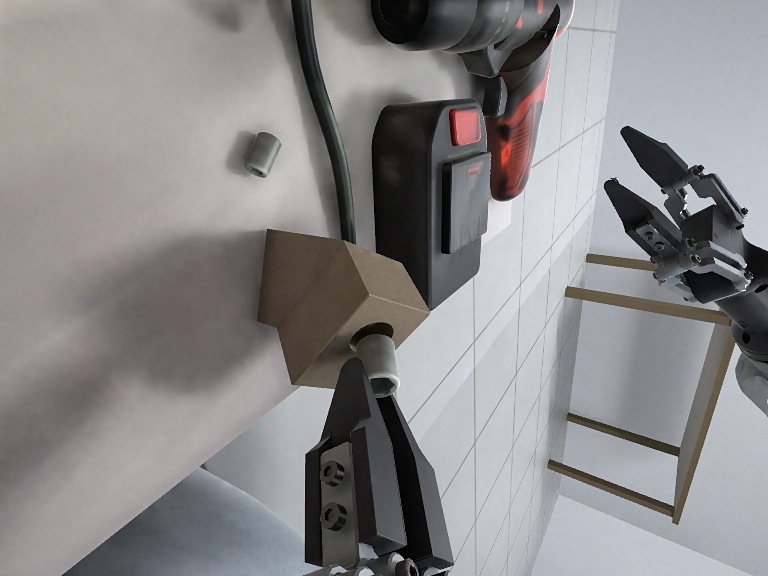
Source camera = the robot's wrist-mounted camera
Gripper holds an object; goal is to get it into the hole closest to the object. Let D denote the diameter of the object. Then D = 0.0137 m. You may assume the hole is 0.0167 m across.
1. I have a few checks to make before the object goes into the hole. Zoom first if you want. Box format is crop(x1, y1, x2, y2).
crop(310, 300, 420, 410)
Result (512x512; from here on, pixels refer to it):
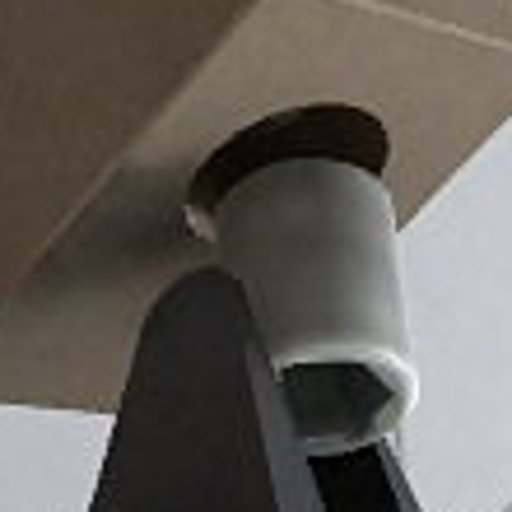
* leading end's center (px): (303, 211)
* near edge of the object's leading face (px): (281, 155)
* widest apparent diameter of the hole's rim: 219 px
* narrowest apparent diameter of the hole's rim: 123 px
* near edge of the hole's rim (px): (262, 118)
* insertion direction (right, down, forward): [-0.35, -0.68, 0.64]
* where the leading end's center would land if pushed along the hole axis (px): (293, 188)

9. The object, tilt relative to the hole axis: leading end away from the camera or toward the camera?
away

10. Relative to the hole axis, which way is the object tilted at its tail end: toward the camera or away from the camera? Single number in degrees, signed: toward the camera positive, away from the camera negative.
8

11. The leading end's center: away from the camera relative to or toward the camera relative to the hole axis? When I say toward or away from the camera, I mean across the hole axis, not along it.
away

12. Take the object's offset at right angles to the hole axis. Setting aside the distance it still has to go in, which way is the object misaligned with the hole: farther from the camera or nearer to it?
Farther
